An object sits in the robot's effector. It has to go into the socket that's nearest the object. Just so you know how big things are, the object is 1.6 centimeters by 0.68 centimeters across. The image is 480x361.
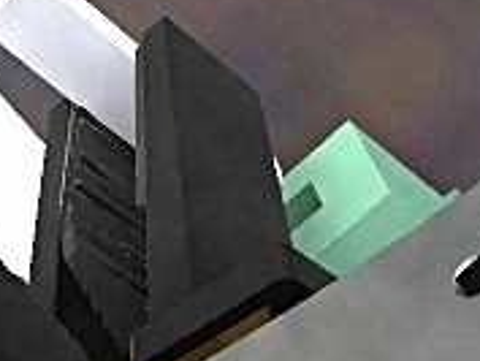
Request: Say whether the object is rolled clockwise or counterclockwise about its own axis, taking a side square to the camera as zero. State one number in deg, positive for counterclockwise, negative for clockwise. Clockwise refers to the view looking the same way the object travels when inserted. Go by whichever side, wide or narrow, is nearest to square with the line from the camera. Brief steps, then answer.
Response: Across its leading end, its midline runs from (242, 215) to (286, 183)
Square to the camera, that would run from (246, 222) to (282, 176)
So it's rolled about 27° clockwise
Answer: -27

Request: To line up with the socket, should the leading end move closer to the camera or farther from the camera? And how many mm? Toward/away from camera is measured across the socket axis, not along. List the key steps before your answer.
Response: Leading end at (264, 199), socket at (287, 218)
Gap along the axis ≈ 8.4 mm
Pushed straight in, it lands at (288, 216)
Its miss has a component of 0.3 px farther from the camera
Scale that way ≈ 2.73 px/mm
Offset = 0.3 / 2.73 = 0.1 mm
Answer: Closer, 0.1 mm

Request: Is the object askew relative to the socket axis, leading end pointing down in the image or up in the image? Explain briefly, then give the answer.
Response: Leading end at (264, 199)
50 mm back along its center line: (101, 70)
If it were straight, that would be at (101, 81)
The difference has a component of 9.0 px up in the image
At about 4.96 px/mm, that's 9.0 / 4.96 = 1.8 mm
Its rear end leans asin(1.8 / 50) = 2° that way, so its leading end points down in the image
Answer: Down

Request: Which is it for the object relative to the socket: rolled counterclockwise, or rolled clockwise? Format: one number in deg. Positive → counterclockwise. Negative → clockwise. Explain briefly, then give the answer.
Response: Across its leading end, its midline runs from (242, 215) to (286, 183)
Matched to the socket, that would run from (243, 217) to (286, 181)
So it's rolled about 7° clockwise
Answer: -7

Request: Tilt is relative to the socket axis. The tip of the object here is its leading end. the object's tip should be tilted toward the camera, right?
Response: no

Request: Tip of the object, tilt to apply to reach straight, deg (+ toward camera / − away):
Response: -4°
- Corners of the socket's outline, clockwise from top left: (253, 230), (311, 180), (323, 205), (262, 256)
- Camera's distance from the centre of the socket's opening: 22.6 cm
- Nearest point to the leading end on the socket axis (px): (263, 202)
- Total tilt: 4°
